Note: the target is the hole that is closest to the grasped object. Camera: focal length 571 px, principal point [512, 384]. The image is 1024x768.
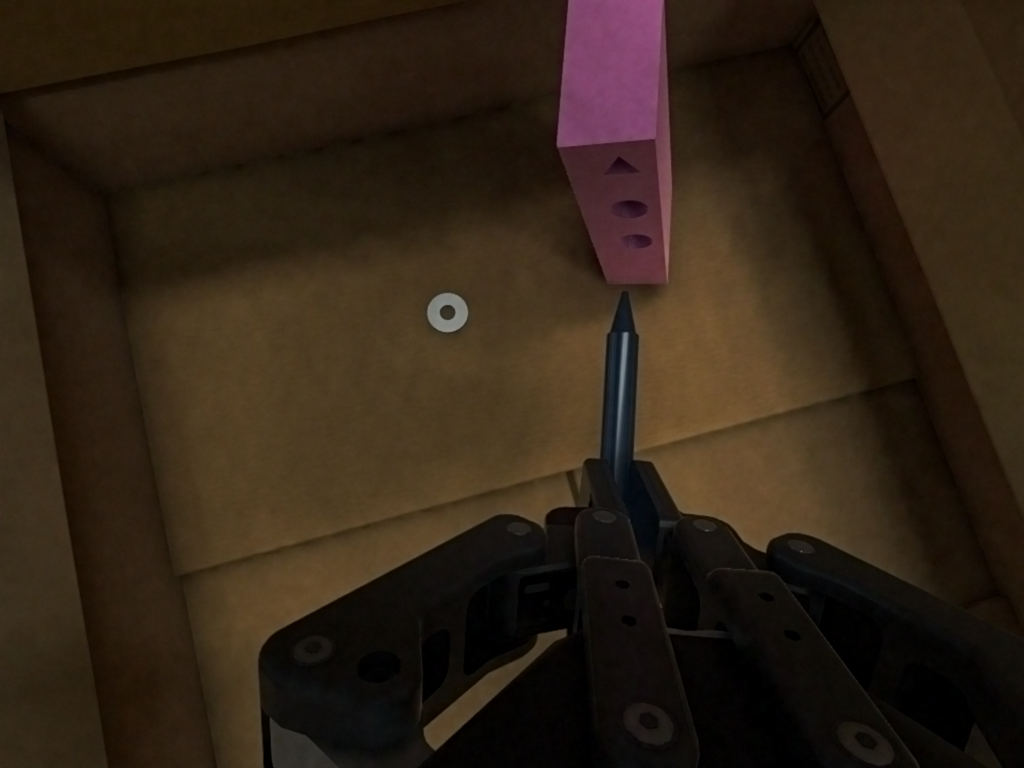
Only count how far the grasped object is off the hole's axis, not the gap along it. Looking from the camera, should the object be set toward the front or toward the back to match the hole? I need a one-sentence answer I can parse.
It should be set toward the back.

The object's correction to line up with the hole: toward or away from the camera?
Away

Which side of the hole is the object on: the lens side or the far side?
the lens side
